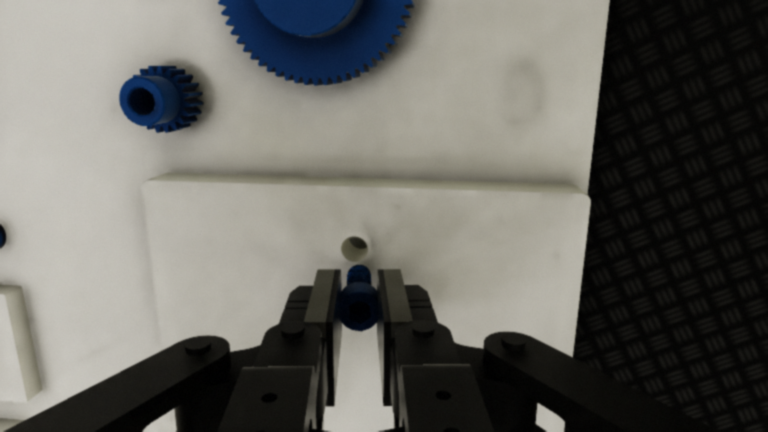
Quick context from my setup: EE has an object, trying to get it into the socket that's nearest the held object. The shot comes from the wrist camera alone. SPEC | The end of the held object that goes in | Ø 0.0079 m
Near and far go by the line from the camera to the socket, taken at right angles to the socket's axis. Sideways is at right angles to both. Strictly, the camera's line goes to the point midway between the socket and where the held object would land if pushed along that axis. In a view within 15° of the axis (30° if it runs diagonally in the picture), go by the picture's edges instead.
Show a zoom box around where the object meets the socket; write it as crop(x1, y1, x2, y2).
crop(310, 190, 440, 320)
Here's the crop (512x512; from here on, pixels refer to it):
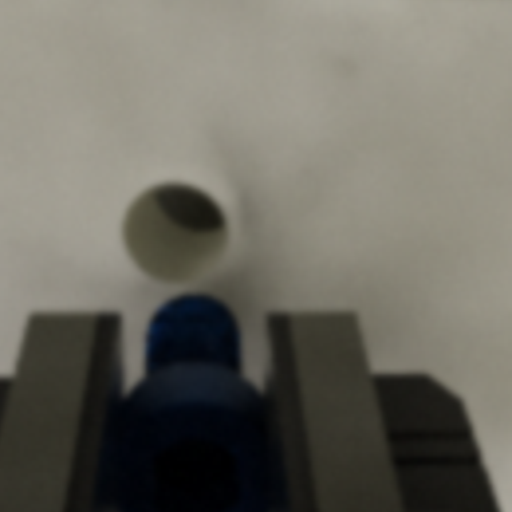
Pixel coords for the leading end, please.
(193, 334)
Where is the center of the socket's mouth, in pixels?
(175, 233)
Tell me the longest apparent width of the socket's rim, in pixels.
104
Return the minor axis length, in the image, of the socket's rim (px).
95
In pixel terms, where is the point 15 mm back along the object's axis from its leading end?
(193, 407)
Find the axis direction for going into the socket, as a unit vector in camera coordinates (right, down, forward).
[0.12, -0.27, 0.96]
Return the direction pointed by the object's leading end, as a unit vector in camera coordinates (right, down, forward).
[-0.05, -0.27, 0.96]
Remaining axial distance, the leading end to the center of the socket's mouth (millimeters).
3.7 mm
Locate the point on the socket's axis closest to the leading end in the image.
(167, 248)
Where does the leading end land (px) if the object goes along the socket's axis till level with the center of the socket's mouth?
(199, 318)
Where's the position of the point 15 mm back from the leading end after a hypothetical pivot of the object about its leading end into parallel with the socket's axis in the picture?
(161, 407)
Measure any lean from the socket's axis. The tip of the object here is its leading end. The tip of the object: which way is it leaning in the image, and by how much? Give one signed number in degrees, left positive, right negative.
8.8°
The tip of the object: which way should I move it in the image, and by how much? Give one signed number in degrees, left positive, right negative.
-8.8°
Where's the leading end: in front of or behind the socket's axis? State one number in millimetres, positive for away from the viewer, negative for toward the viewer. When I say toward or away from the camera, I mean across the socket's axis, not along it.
6.2
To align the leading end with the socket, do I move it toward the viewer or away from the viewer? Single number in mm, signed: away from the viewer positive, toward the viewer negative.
-6.2
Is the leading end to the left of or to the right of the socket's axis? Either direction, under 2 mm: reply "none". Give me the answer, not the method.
Right
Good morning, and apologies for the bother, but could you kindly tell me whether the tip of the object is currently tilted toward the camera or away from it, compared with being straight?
Away
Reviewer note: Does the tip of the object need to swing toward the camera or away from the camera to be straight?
The tip needs to swing 4.1° toward the camera.
